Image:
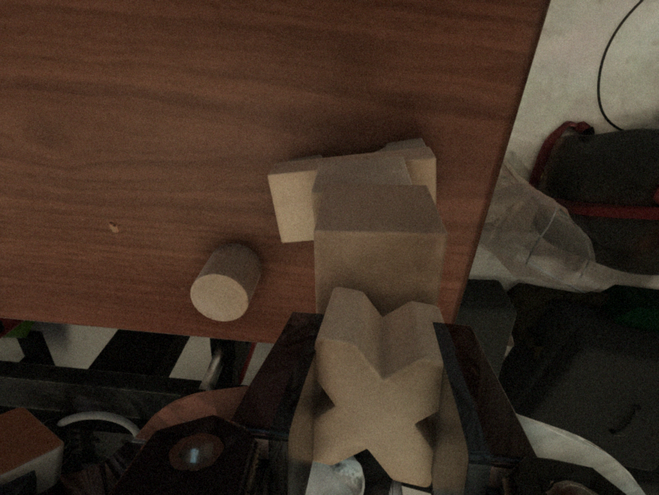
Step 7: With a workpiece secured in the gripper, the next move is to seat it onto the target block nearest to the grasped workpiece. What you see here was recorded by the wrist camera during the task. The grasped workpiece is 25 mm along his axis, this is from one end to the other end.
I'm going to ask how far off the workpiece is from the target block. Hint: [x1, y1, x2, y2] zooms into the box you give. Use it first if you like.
[180, 120, 540, 480]
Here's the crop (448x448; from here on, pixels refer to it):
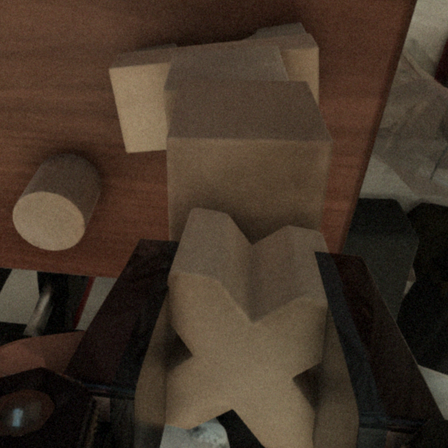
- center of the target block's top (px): [245, 208]
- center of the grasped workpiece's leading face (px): [244, 278]
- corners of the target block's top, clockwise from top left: [164, 137], [336, 141], [315, 269], [169, 264]
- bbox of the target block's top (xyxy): [164, 137, 336, 269]
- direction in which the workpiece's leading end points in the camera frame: [0.13, -0.24, 0.96]
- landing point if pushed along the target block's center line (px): [242, 249]
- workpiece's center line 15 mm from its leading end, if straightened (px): [248, 347]

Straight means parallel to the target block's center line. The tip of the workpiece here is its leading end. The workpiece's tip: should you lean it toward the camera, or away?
toward

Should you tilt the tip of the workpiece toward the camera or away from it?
toward

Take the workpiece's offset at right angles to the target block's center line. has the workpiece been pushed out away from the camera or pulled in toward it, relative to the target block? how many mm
pushed out away from the camera, 10.0 mm

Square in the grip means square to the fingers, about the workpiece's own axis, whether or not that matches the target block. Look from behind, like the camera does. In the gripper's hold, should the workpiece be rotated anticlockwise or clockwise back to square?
It should be rotated anticlockwise by 7 degrees.

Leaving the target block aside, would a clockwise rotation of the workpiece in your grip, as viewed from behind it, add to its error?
Yes

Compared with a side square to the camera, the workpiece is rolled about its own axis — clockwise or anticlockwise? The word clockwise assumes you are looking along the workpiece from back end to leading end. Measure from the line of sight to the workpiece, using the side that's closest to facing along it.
clockwise

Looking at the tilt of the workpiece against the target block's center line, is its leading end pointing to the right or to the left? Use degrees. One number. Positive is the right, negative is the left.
+2

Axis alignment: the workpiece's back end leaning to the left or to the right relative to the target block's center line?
left

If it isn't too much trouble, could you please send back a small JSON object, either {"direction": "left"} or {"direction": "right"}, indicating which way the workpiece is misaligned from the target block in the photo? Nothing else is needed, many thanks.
{"direction": "left"}

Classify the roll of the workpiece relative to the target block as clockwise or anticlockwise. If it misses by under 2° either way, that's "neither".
clockwise
